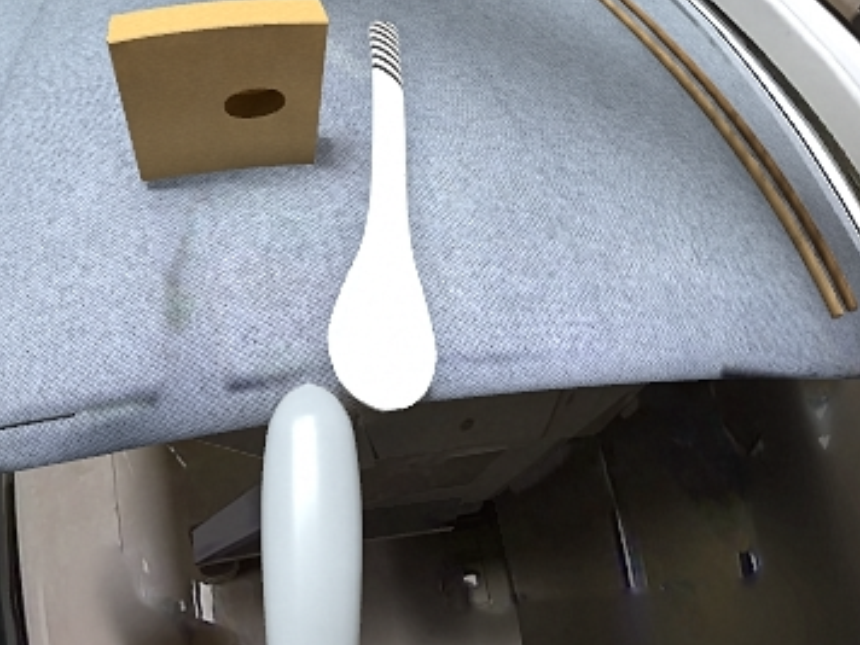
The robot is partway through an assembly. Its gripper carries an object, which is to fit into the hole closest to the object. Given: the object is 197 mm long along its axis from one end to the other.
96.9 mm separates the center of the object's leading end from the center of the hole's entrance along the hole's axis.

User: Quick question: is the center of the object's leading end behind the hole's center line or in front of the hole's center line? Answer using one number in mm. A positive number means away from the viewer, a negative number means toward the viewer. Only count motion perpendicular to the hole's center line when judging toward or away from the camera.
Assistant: -9.0
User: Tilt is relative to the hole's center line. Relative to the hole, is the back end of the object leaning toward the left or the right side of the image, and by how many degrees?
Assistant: Toward the left side, 8 degrees
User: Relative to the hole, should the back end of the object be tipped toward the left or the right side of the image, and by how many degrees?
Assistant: Toward the right side, 8 degrees
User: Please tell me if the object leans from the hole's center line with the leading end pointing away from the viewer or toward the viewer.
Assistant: Toward
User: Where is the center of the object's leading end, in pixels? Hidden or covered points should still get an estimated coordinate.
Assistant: (309, 383)
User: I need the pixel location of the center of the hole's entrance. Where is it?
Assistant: (254, 103)
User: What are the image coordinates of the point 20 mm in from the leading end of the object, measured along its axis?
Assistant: (311, 495)
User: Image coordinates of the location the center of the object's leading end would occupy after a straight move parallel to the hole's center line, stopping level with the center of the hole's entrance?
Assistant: (253, 78)
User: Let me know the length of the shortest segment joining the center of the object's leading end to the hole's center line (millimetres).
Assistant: 9.1 mm
